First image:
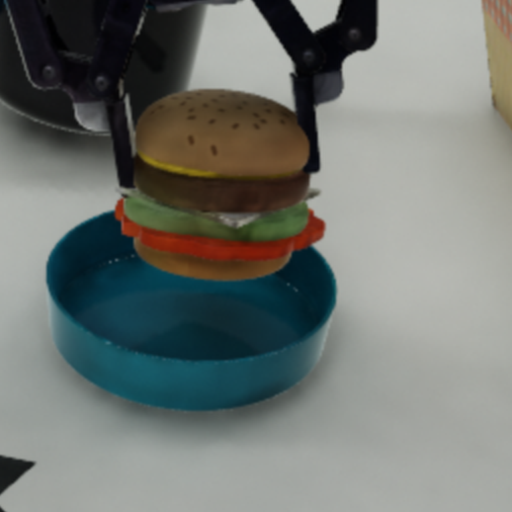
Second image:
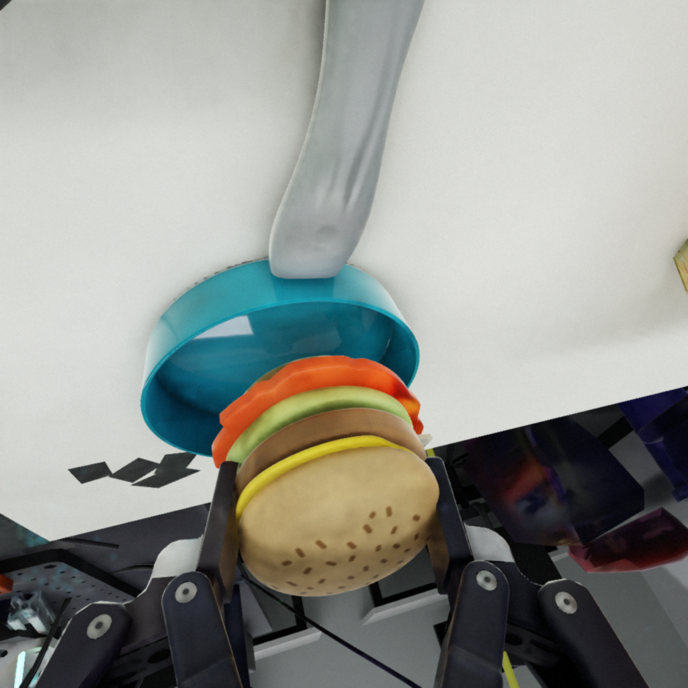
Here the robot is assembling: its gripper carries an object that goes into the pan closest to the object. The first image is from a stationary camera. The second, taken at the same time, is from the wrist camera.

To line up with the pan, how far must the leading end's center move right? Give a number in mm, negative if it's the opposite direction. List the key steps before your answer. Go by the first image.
Leading end at (211, 255), pan at (194, 275)
Gap along the axis ≈ 8.8 mm
Pushed straight in, it lands at (209, 274)
Its miss has a component of 15.2 px right
Scale that way ≈ 2.55 px/mm
Offset = 15.2 / 2.55 = 6.0 mm
Answer: -6.0
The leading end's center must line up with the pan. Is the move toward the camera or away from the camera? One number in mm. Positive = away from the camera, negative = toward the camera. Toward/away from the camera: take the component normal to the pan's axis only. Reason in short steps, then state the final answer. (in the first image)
The first image: leading end at (211, 255), pan at (194, 275)
The second image: leading end at (309, 408), pan at (290, 395)
Let g be the gap along the axis, d the offset away from the first image's camera, and s the offset to the right in the first image
s ≈ 6.0 mm
In the first image it looks 8.6 mm out along the axis: 0.84 g + 0.55 d = 8.6
In the second image it looks 6.8 mm out along the axis: 0.86 g - 0.5 d + 0.07 s = 6.8
Solving: g = 8.7 mm, d = 2.3 mm
Answer: -2.3
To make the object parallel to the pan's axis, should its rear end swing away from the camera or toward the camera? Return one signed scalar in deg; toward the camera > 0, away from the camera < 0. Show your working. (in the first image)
Leading end at (211, 255)
50 mm back along its center line: (221, 133)
If it were straight, that would be at (223, 143)
The difference has a component of 12.7 px away from the camera
At about 1.22 px/mm, that's 12.7 / 1.22 = 10.4 mm
Its rear end leans asin(10.4 / 50) = 12° that way, so its leading end points toward the camera
Answer: 12
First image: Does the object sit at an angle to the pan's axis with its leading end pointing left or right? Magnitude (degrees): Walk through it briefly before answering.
Leading end at (211, 255)
50 mm back along its center line: (221, 133)
If it were straight, that would be at (223, 143)
The difference has a component of 2.6 px left
At about 2.67 px/mm, that's 2.6 / 2.67 = 1.0 mm
Its rear end leans asin(1.0 / 50) = 1° that way, so its leading end points right
Answer: right, 1°
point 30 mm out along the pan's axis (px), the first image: (200, 210)
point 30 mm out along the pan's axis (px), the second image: (306, 462)
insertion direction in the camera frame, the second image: [-0.26, -0.77, 0.58]
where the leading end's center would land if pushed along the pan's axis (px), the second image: (305, 390)
